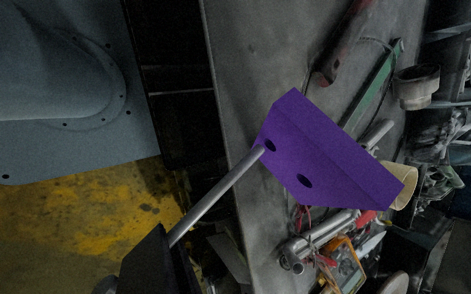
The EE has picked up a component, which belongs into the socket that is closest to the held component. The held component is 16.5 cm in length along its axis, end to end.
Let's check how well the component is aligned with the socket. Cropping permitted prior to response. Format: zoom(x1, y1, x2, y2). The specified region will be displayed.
zoom(220, 120, 320, 220)
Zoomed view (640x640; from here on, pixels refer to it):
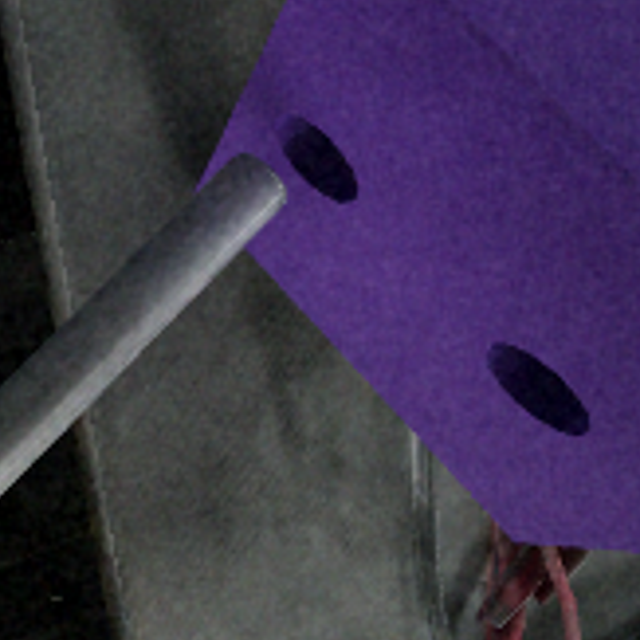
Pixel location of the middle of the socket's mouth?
x=315, y=159
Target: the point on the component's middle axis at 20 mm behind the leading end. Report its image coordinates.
x=161, y=278
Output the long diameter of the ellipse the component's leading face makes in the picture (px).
68
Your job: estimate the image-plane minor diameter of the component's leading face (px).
26
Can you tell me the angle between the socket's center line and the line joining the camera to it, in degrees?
66.4
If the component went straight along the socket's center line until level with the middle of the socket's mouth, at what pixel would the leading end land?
x=297, y=146
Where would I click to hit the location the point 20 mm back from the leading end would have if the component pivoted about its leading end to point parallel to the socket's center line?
x=152, y=269
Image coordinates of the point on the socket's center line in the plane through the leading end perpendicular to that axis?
x=282, y=187
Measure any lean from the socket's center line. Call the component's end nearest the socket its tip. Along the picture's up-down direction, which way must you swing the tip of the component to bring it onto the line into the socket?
Downward
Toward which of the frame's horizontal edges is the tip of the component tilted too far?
Toward the top edge
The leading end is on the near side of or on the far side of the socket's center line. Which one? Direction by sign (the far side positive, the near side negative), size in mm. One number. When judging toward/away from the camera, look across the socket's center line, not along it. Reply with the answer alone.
1.7
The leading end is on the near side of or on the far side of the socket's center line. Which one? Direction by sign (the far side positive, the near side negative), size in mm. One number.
1.7
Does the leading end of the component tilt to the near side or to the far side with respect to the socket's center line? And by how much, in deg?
0.9° to the far side
